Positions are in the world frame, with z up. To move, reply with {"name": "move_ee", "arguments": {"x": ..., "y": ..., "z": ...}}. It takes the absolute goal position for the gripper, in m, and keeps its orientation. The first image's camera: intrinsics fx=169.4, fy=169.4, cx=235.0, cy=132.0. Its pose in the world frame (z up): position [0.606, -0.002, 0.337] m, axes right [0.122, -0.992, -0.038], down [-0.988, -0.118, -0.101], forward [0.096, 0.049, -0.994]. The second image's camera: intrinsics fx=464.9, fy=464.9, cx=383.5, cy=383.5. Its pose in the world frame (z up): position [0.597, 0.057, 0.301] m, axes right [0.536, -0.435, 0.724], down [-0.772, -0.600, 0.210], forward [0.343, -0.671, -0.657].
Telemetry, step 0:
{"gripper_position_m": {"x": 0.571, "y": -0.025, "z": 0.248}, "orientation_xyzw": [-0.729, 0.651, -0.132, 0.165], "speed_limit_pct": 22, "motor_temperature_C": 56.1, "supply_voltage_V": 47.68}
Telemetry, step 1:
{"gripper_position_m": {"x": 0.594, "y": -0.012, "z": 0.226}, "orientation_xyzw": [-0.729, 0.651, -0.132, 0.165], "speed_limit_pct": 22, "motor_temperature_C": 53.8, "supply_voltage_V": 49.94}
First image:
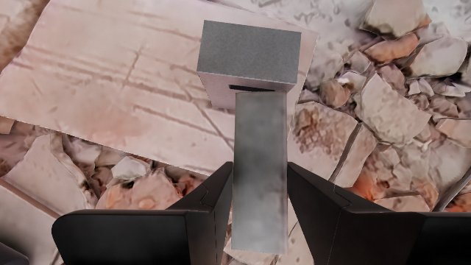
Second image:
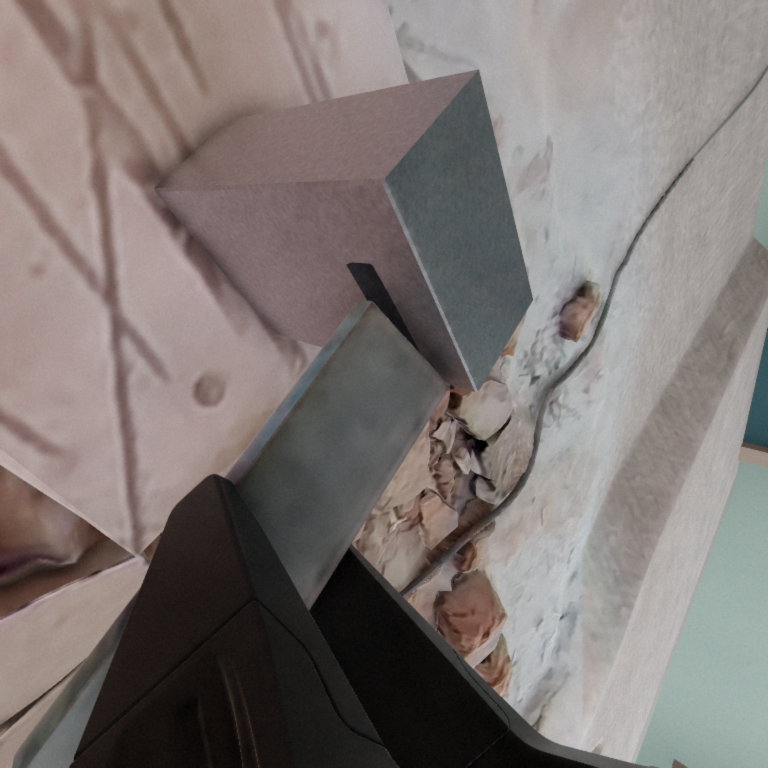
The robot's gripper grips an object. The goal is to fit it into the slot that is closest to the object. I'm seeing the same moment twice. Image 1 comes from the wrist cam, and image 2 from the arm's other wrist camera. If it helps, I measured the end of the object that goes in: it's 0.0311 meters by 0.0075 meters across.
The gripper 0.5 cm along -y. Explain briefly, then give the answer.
Now at {"x": 0.594, "y": -0.012, "z": 0.226}
Move by {"x": 0.000, "y": -0.005, "z": 0.000}
x: 0.594 + 0.000 = 0.594
y: -0.012 - 0.005 = -0.017
z: 0.226 + 0.000 = 0.226
So: {"name": "move_ee", "arguments": {"x": 0.594, "y": -0.017, "z": 0.226}}
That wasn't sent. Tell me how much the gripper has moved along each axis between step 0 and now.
{"x": 0.023, "y": 0.013, "z": -0.022}
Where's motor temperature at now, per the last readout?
53.8 C
